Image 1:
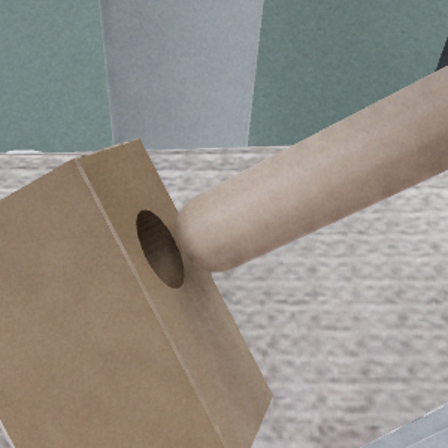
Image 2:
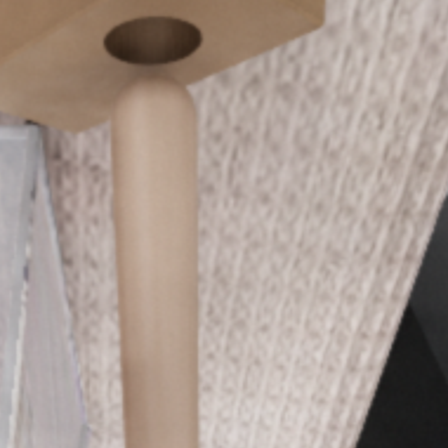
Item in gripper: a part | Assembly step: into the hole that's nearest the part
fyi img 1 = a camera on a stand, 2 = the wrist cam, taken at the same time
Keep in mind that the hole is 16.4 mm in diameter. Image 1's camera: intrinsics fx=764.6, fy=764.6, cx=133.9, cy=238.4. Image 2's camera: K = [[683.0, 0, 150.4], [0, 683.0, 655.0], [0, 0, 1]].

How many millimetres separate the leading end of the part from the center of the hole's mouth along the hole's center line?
4.8 mm
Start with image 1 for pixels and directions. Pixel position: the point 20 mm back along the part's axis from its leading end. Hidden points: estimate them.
(282,199)
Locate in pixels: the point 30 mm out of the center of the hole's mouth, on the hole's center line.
(303,180)
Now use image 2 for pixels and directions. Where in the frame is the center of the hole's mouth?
(152,42)
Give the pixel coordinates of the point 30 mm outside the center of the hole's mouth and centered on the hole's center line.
(158,247)
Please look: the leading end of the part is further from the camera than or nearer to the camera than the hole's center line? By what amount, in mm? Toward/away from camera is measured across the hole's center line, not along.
2.1 mm further
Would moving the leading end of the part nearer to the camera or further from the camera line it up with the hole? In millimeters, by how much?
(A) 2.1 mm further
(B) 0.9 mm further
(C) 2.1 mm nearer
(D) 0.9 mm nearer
C
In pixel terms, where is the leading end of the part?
(152,83)
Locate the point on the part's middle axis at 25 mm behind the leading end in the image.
(156,248)
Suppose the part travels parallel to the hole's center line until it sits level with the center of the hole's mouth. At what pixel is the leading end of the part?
(151,48)
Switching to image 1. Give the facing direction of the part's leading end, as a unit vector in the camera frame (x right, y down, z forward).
[-0.81, 0.41, 0.43]
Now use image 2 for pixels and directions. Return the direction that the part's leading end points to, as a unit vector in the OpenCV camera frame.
[-0.03, -0.94, -0.33]
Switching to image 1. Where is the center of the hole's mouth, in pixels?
(161,248)
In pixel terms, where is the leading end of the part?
(188,244)
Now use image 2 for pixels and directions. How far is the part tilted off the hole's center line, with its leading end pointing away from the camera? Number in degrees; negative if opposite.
+1
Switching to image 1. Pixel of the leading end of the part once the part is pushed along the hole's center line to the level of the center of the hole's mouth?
(167,254)
